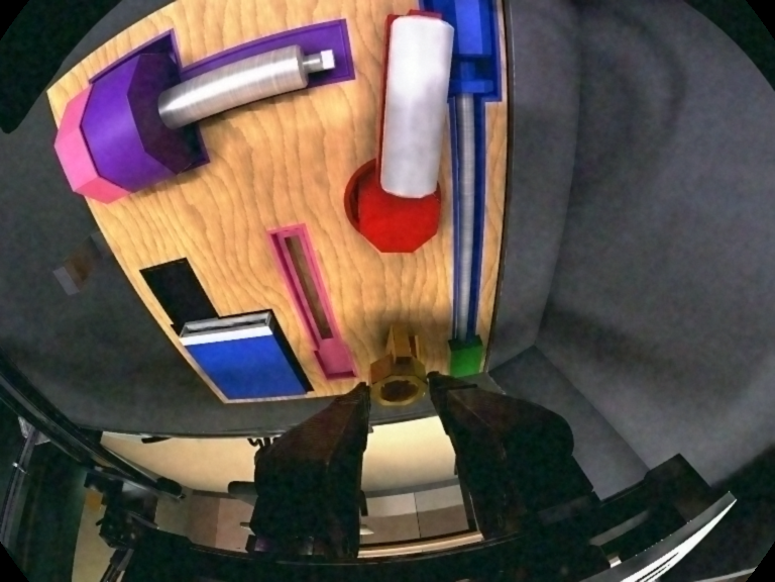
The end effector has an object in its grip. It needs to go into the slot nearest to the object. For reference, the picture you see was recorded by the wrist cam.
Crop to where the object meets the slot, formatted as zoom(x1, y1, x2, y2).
zoom(320, 240, 500, 420)
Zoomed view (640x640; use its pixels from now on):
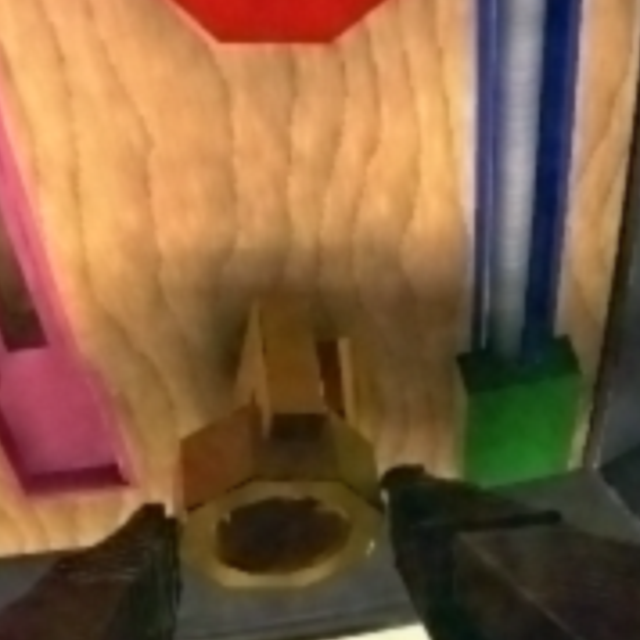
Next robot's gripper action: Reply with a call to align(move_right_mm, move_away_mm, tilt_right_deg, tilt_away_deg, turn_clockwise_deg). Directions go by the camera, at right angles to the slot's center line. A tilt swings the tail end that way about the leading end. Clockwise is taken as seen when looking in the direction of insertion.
align(9.0, 15.4, 1, 1, -15)
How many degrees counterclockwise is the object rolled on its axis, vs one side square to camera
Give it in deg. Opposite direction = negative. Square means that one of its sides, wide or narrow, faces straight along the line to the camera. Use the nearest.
-13
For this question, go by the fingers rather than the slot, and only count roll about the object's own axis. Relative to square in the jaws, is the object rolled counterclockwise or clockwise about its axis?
Clockwise
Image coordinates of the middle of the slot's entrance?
[328, 424]
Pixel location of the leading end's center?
[260, 377]
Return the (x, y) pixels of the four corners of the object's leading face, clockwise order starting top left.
[255, 288], [306, 290], [264, 452], [220, 451]
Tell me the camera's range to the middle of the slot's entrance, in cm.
17.8 cm
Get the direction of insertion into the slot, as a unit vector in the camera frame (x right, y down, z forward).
[-0.09, -0.64, 0.76]
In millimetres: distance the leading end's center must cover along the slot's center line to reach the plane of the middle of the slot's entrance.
1 mm
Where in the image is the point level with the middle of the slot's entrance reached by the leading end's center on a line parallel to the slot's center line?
[259, 372]
